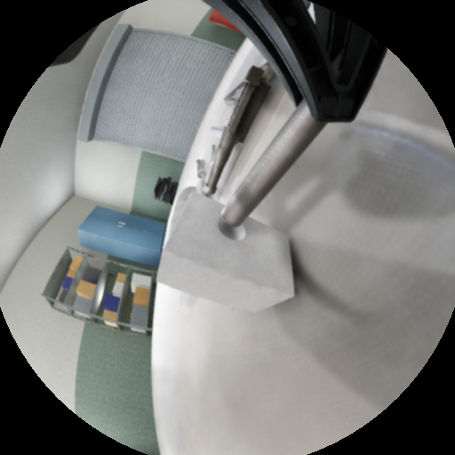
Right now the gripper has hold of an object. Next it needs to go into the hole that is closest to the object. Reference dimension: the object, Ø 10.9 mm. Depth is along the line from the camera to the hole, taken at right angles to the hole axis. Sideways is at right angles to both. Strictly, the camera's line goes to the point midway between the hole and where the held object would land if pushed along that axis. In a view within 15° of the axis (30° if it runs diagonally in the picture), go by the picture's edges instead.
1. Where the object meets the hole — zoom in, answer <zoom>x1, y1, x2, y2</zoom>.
<zoom>180, 140, 300, 260</zoom>
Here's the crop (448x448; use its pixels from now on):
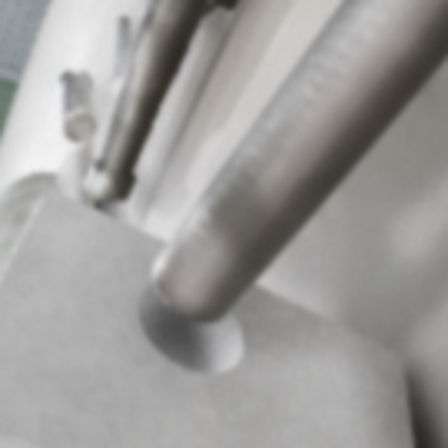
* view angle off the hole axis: 48°
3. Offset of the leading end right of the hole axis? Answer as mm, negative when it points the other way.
-2.8
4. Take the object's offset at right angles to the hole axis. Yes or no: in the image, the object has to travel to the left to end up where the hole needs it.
No
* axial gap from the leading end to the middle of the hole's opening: 5.6 mm
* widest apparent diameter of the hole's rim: 117 px
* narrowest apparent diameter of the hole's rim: 78 px
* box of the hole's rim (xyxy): [138, 279, 243, 373]
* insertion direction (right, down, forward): [-0.43, 0.60, 0.68]
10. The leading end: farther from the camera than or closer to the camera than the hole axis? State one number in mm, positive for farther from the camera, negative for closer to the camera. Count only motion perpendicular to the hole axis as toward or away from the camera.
-1.7
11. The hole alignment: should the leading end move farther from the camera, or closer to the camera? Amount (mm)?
farther, 1.7 mm
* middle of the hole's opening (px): [192, 324]
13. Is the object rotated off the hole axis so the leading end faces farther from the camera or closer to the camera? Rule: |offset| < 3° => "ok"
ok
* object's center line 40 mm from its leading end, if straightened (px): [385, 13]
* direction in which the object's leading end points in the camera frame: [-0.47, 0.59, 0.66]
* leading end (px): [189, 291]
